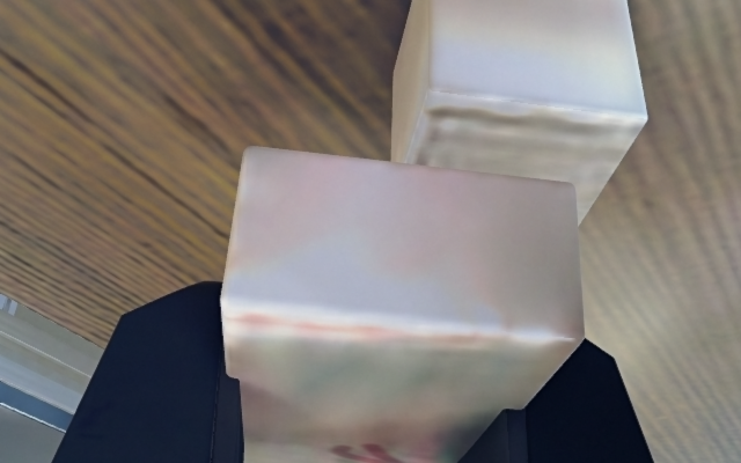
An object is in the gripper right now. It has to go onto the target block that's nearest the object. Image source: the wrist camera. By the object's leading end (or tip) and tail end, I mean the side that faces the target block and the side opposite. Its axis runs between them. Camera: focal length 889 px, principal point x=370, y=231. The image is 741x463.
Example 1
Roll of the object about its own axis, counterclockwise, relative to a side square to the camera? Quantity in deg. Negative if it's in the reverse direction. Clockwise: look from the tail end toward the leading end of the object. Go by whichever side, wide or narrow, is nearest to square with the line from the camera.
-5
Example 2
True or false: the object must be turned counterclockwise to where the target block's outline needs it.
False
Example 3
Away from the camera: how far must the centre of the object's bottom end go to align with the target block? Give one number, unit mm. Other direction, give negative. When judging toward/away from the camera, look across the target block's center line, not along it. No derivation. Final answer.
8.9
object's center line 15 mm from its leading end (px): x=364, y=430
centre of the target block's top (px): x=508, y=172
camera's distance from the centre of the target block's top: 12.3 cm
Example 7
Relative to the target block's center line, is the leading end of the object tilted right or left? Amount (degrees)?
right, 2°
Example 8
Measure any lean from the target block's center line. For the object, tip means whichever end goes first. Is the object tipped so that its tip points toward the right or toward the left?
Its tip points toward the right.
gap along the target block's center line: 24.9 mm
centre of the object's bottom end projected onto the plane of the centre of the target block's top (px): x=379, y=133
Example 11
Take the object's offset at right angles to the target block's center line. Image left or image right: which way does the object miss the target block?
Image left
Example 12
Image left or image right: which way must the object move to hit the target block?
Image right
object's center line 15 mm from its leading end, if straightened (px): x=367, y=427
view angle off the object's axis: 66°
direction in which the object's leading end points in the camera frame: [0.06, -0.87, 0.48]
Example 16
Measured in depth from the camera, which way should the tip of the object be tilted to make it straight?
Away from the camera
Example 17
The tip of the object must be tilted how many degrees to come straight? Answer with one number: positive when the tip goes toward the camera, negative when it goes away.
-4°
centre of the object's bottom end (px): x=372, y=302
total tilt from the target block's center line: 4°
